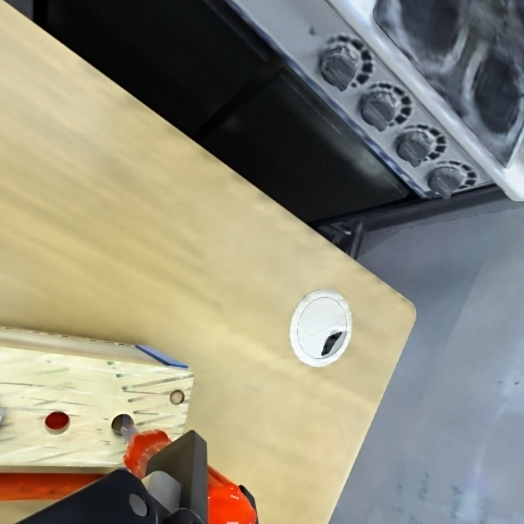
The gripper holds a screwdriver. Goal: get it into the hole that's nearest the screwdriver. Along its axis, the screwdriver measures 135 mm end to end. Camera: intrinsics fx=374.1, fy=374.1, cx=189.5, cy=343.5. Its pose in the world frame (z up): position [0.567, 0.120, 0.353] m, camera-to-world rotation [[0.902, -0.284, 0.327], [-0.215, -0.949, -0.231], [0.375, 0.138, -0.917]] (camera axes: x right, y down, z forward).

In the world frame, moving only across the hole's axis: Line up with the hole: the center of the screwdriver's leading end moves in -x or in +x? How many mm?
+x, 1 mm
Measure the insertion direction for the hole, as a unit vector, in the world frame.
[0.00, 0.00, -1.00]
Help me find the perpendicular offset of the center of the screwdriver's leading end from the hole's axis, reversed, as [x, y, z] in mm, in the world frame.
[0.7, -2.7, 0.0]
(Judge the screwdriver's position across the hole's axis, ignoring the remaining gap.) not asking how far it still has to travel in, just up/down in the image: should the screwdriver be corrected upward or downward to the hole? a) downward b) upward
a
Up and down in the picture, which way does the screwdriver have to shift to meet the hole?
Down
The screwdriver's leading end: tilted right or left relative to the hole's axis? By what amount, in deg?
0 degrees
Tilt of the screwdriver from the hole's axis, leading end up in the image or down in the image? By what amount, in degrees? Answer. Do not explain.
Down, 8 degrees
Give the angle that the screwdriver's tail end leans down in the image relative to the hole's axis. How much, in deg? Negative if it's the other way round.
-8
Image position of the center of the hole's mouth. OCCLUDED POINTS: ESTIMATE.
(122, 424)
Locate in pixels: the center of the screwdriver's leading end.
(125, 429)
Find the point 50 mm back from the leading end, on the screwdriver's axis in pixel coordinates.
(146, 451)
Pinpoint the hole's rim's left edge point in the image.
(111, 426)
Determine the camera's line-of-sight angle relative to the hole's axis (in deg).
23 degrees
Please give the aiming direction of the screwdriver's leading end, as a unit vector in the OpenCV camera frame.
[-0.37, -0.01, 0.93]
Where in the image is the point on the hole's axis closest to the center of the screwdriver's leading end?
(127, 432)
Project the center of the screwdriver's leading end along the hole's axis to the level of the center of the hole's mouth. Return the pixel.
(120, 421)
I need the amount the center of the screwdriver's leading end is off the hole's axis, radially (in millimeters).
3 mm
